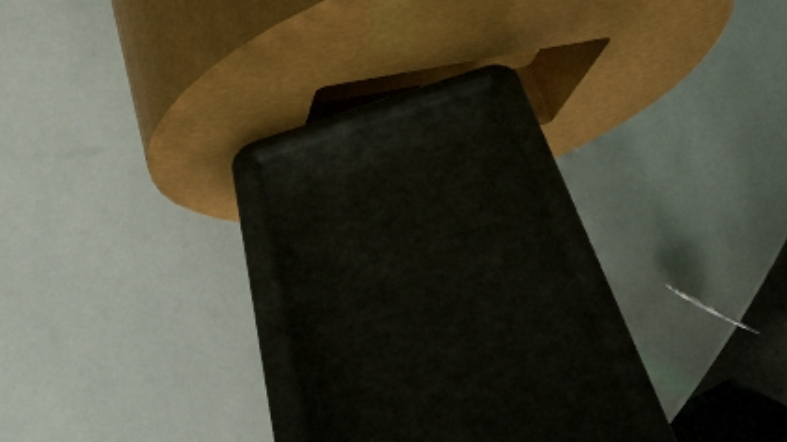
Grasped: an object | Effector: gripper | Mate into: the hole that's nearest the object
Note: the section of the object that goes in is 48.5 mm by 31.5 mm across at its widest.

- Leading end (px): (390, 162)
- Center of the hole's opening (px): (445, 107)
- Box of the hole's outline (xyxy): [290, 36, 613, 173]
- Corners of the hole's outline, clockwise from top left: (316, 87), (613, 36), (550, 123), (290, 173)
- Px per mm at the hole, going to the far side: 2.1
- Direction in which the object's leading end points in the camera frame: [-0.19, -0.67, 0.72]
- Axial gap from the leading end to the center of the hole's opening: 6.9 mm
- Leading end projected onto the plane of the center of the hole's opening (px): (379, 126)
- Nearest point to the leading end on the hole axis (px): (457, 143)

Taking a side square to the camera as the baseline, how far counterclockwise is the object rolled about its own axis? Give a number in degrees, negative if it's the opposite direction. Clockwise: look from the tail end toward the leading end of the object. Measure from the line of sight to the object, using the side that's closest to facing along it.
2

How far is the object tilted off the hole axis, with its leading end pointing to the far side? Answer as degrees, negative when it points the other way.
24

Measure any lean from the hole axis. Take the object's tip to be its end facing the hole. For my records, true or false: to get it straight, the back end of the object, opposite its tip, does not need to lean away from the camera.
False

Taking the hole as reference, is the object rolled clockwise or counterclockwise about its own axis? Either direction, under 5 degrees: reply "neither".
Counterclockwise

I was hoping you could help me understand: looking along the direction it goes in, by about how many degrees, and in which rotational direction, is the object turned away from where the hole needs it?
19° counterclockwise
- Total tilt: 24 degrees
